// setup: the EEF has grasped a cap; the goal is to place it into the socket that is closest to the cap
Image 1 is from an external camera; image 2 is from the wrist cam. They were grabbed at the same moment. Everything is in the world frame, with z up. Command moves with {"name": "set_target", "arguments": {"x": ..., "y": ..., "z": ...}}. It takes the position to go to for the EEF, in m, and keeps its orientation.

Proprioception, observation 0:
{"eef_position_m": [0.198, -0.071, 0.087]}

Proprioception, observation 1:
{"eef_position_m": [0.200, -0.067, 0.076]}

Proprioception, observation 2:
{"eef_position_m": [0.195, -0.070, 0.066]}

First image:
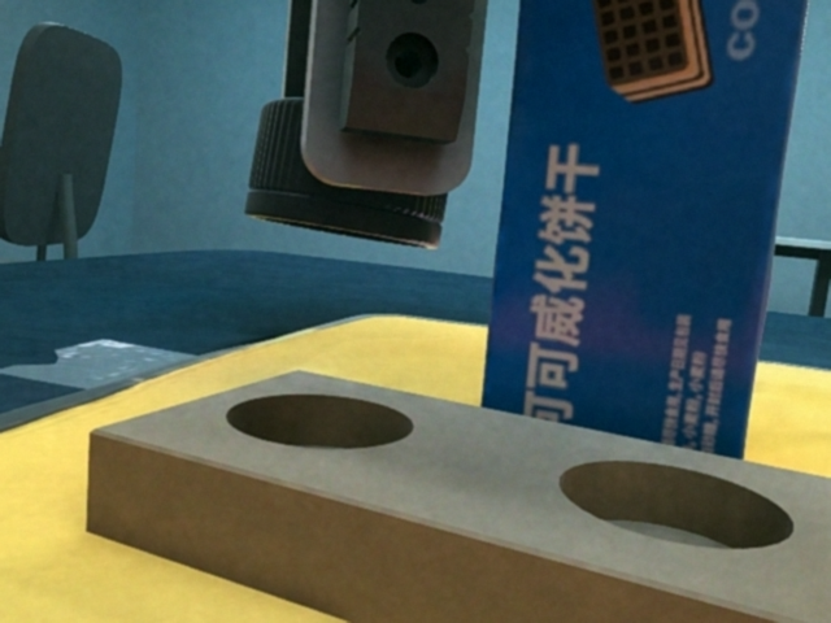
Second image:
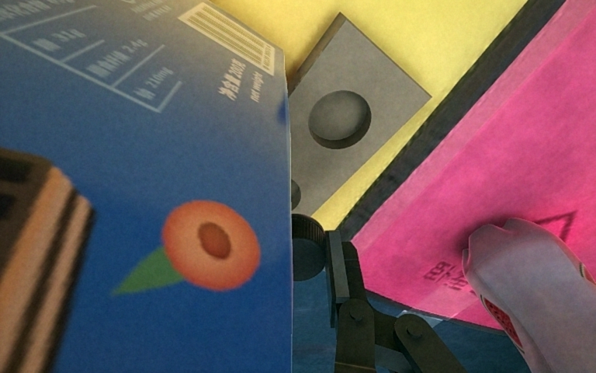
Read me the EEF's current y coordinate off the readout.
-0.070 m
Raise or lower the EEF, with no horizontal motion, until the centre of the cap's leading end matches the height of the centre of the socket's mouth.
{"name": "set_target", "arguments": {"x": 0.195, "y": -0.070, "z": 0.033}}
